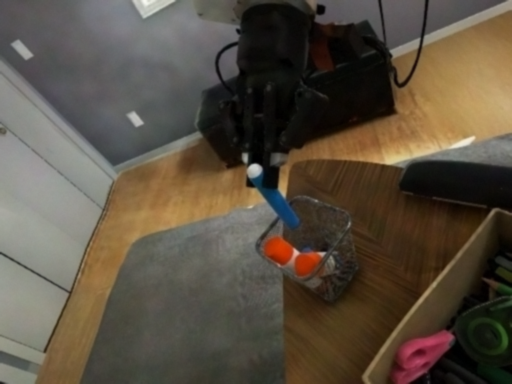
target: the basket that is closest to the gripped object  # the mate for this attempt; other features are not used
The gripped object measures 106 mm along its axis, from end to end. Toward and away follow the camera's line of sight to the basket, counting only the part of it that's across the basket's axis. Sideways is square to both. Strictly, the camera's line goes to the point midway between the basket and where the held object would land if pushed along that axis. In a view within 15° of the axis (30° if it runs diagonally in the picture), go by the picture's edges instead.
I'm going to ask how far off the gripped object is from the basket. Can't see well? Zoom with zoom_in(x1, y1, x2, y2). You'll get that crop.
zoom_in(210, 140, 380, 310)
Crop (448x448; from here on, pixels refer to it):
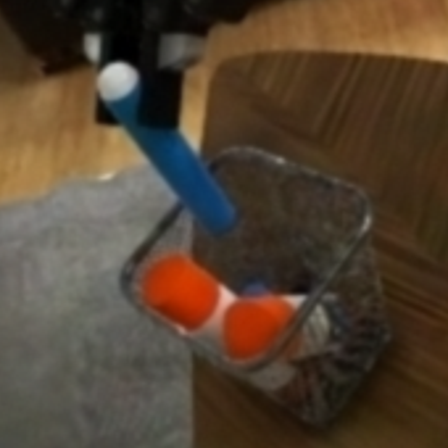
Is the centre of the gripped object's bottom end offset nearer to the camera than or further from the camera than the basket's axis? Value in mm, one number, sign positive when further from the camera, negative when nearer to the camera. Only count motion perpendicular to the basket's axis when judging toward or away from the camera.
+17.1
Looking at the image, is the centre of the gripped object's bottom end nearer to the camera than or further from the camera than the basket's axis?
further
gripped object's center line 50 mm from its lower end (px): (171, 156)
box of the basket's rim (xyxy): [114, 144, 374, 373]
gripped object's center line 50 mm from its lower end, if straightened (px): (173, 155)
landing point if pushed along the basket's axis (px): (221, 223)
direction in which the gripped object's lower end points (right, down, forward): [0.48, 0.61, 0.63]
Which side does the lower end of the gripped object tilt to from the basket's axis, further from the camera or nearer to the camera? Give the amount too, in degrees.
0 degrees
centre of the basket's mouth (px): (237, 246)
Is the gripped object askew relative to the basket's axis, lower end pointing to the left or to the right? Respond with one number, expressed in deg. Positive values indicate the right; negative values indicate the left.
+1
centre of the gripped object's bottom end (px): (218, 220)
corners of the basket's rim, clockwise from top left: (227, 144), (374, 203), (250, 373), (114, 284)
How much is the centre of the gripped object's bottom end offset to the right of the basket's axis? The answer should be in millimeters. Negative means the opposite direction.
0.0
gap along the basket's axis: 2.7 mm
